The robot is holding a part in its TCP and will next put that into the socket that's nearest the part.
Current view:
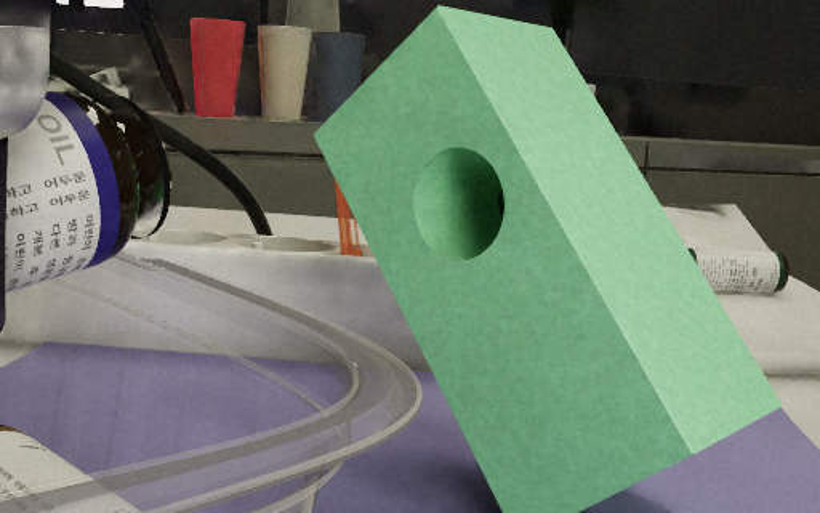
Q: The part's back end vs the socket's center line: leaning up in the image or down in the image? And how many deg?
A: Down, 11°
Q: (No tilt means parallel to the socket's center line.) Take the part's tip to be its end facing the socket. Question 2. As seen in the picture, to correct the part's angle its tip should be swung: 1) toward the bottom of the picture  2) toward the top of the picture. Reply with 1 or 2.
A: 1
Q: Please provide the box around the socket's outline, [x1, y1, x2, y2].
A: [413, 147, 504, 260]
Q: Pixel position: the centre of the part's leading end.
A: (137, 164)
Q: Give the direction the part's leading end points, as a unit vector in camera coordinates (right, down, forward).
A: [0.65, -0.27, 0.72]
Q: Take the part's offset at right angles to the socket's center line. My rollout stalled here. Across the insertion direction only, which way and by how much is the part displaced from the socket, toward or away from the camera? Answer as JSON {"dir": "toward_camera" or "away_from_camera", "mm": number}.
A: {"dir": "toward_camera", "mm": 12}
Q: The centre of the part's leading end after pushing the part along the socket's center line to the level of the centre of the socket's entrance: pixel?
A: (502, 163)
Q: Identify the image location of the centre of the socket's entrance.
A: (457, 204)
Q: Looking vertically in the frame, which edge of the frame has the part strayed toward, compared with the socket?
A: The top edge
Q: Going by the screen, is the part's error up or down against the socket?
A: The error is up on the screen.
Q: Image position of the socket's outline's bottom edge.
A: (458, 260)
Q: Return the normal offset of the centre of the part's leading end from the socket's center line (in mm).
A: 15 mm
